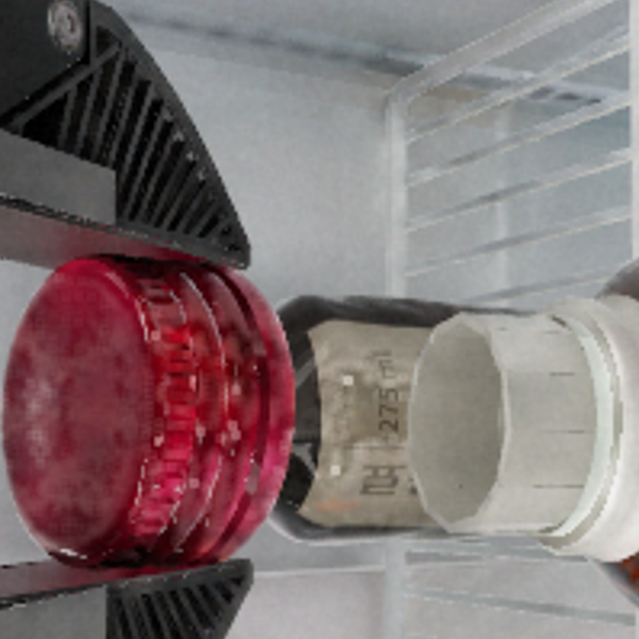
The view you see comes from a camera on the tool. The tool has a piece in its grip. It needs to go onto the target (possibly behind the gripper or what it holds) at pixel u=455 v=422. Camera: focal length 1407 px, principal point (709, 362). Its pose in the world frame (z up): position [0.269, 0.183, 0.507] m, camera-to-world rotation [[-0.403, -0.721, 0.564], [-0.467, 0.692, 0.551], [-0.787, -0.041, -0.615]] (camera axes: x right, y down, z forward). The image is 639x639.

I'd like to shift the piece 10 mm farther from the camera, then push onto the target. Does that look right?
No. Swing the piece's back end 14° farther from the camera, pivoting on its leading end. Then make that move, and guide it straight on.
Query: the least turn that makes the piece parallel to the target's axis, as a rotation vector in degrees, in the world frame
[-11, 9, 0]
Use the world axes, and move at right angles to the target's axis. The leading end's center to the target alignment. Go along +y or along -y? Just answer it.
+y
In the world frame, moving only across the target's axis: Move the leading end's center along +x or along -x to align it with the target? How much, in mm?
6 mm +x
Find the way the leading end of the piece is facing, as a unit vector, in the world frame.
[0.16, 0.18, -0.97]
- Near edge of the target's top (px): (510, 423)
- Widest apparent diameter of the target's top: 220 px
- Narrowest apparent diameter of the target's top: 104 px
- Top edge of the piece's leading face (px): (218, 265)
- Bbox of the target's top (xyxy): [406, 313, 510, 532]
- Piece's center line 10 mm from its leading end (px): (139, 412)
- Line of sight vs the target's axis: 62°
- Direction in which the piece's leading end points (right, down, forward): [0.61, 0.05, 0.79]
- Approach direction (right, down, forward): [0.79, 0.04, 0.62]
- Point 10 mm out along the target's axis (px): (394, 421)
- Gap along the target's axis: 40 mm
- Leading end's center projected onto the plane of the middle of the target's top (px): (487, 419)
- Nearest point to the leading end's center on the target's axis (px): (187, 418)
